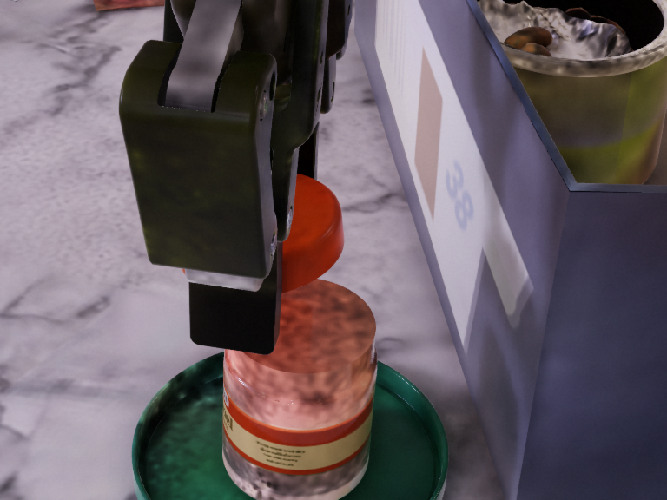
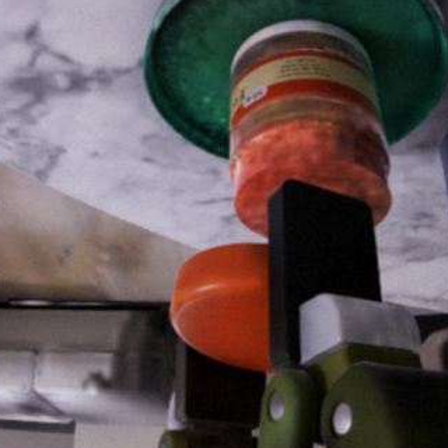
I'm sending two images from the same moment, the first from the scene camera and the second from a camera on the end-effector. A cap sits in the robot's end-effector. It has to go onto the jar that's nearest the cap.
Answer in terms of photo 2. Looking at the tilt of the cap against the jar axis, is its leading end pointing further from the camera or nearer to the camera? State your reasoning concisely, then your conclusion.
If it were straight, the cap would be seen about 66° from end-on
It's seen about 61° from end-on
Its tail end leans 66 - 61 = 5° nearer to the camera, so its leading end points further from the camera
Final answer: further

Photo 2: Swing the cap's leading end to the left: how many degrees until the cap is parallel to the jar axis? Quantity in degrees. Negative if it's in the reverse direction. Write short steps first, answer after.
Leading end at [271, 296]
10 mm back along its center line: [265, 336]
If it were straight, that would be at [271, 338]
The difference has a component of 5.9 px to the left
At about 4.59 px/mm, that's 5.9 / 4.59 = 1.3 mm
Its tail end leans asin(1.3 / 10) = 7° that way, so its leading end points to the right
Final answer: 7

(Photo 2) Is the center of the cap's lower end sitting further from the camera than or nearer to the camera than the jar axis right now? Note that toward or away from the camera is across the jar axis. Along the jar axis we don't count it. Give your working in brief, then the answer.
Photo 2: leading end at [271, 296], jar at [313, 206]
Photo 1: leading end at [261, 247], jar at [302, 323]
Let g be the gap along the axis, d the offset away from photo 2's camera, and s the offset to the right in photo 2
s ≈ -10.8 mm
In photo 2 it looks 19.6 mm out along the axis: 0.84 g + 0.54 d + 0.02 s = 19.6
In photo 1 it looks 19.1 mm out along the axis: 0.76 g - 0.6 d + 0.23 s = 19.1
Solving: g = 25.7 mm, d = -3.4 mm
Final answer: nearer
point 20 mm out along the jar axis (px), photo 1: [304, 264]
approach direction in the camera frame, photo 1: [-0.04, 0.79, 0.61]
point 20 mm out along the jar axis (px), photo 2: [317, 278]
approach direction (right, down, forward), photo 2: [-0.03, -0.87, 0.49]
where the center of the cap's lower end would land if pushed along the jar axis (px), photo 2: [270, 200]
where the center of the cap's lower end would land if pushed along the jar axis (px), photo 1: [260, 323]

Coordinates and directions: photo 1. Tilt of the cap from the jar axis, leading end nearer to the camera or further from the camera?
nearer

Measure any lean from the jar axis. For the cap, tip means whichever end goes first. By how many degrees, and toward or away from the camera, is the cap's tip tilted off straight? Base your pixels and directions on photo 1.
2 degrees, toward the camera.
